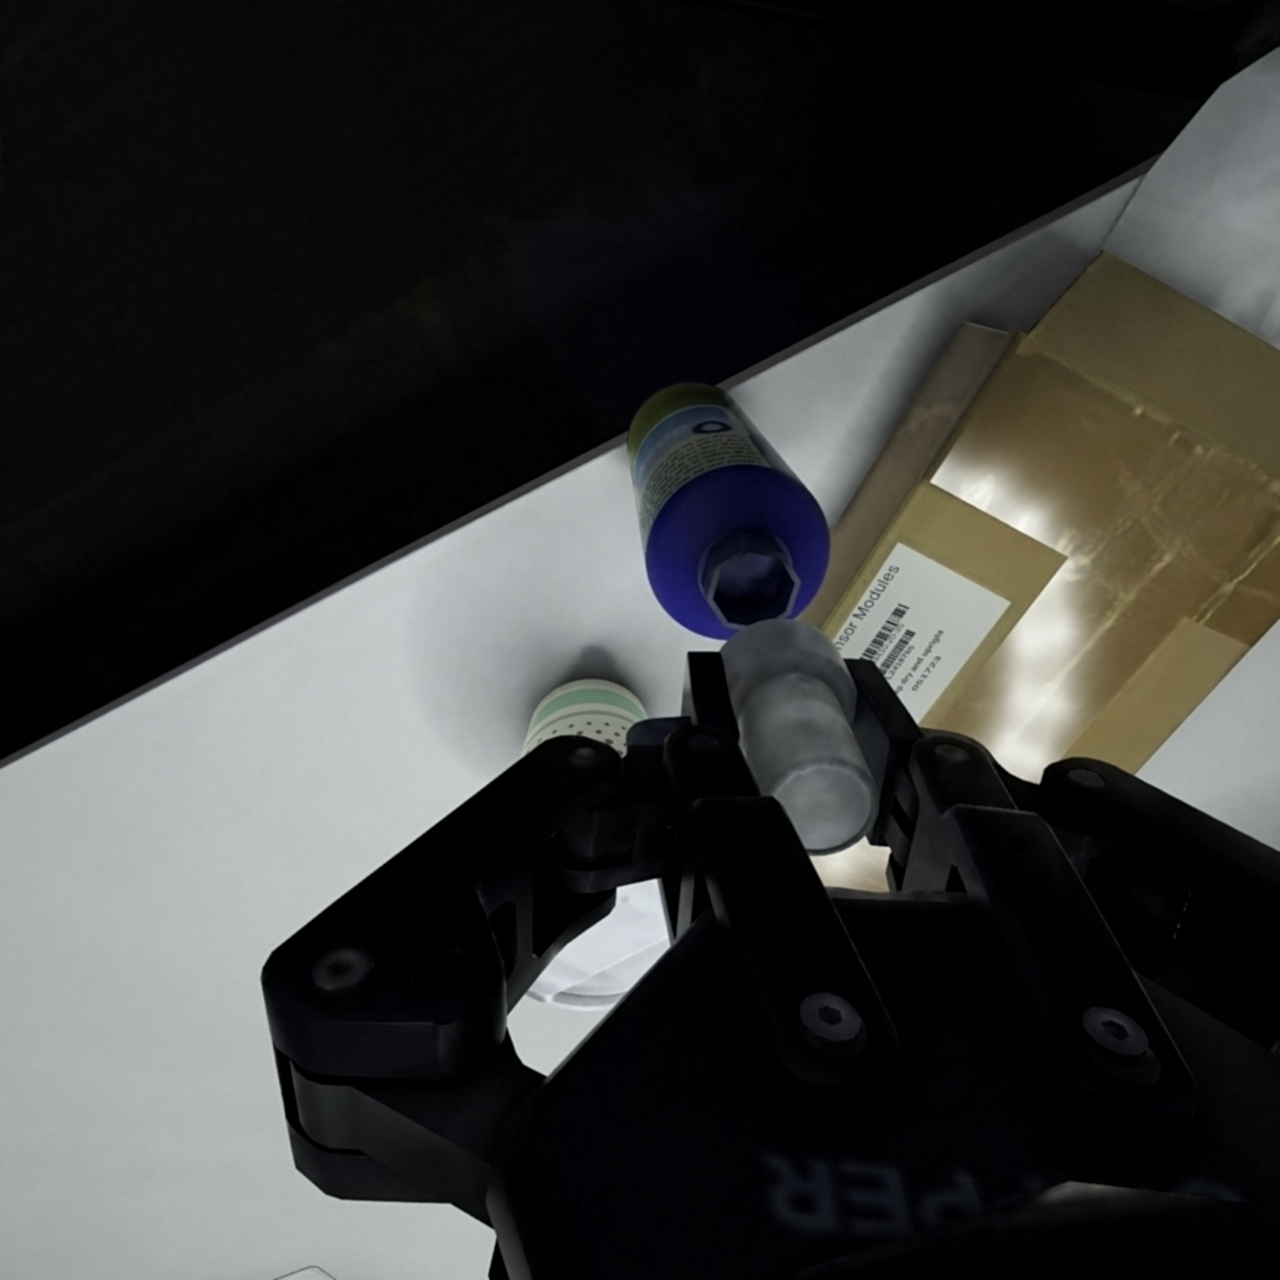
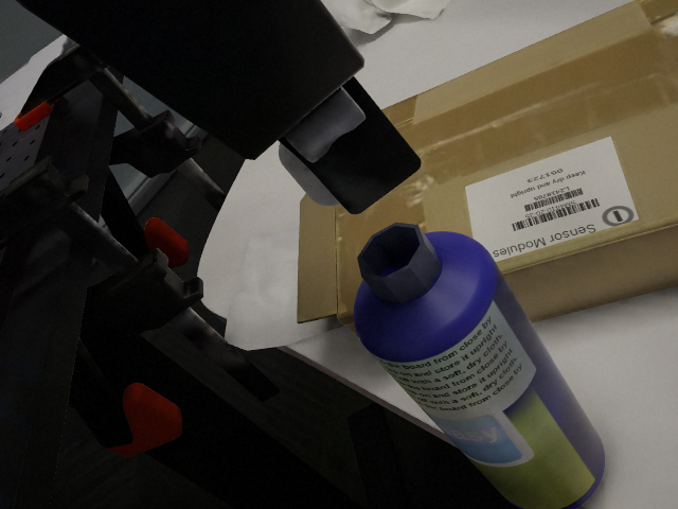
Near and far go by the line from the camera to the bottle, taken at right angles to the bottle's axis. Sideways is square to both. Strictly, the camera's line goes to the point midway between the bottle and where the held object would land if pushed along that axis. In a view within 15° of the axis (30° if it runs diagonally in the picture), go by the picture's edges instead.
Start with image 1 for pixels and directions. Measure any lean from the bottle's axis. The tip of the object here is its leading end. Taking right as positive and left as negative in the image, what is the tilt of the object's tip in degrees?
2°

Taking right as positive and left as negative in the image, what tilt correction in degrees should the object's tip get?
-2°

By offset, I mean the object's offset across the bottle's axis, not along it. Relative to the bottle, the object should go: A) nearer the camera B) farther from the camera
A

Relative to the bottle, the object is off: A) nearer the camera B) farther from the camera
B

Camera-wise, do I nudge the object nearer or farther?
nearer

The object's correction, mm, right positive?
3.5 mm

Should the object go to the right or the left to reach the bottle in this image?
The right

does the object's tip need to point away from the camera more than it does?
no

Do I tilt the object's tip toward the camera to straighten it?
Yes.
